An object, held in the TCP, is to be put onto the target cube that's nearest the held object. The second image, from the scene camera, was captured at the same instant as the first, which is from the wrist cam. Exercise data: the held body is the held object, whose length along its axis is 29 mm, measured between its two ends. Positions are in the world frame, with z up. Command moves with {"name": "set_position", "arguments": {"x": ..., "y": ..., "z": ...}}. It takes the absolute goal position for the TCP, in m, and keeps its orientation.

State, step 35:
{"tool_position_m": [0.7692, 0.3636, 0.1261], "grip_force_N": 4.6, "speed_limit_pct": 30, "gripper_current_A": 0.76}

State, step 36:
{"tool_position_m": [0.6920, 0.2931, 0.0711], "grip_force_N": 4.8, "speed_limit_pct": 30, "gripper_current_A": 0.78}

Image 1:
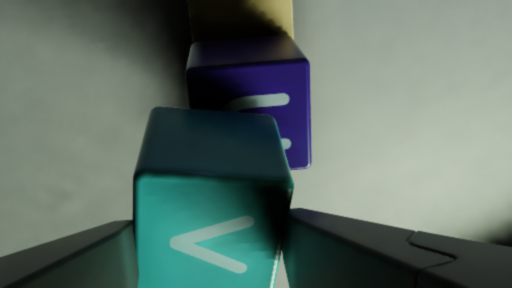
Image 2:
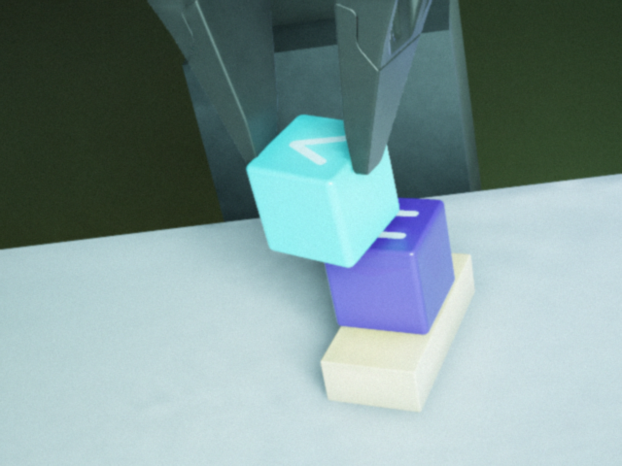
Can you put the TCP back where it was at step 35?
{"name": "set_position", "arguments": {"x": 0.7692, "y": 0.3636, "z": 0.1261}}

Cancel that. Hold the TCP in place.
{"name": "set_position", "arguments": {"x": 0.6920, "y": 0.2931, "z": 0.0711}}
